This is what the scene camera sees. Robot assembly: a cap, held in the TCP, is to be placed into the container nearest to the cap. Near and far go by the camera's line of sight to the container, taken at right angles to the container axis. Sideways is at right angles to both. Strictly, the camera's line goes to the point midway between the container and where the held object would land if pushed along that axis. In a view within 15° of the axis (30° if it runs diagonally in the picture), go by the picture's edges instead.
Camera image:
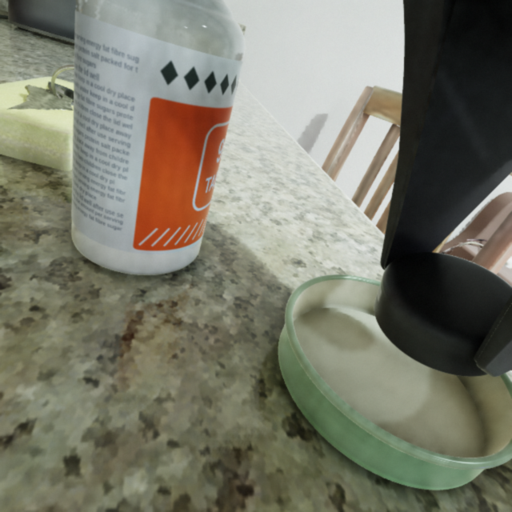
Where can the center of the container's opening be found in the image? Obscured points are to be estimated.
(399, 344)
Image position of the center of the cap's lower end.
(438, 322)
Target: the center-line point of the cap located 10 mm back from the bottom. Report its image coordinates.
(449, 299)
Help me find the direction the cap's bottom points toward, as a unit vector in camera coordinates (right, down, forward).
[-0.05, 0.80, 0.60]
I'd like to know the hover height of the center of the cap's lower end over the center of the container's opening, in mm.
7 mm
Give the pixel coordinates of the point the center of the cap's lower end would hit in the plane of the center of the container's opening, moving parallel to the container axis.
(426, 339)
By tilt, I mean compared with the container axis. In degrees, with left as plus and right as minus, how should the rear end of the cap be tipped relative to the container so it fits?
-5.7°
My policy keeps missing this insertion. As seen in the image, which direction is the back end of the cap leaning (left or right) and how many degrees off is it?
Left, 5.7 degrees
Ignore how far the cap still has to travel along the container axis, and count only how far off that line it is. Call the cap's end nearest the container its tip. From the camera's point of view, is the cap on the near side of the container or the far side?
The far side.
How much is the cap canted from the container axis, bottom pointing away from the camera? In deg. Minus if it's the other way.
12.5
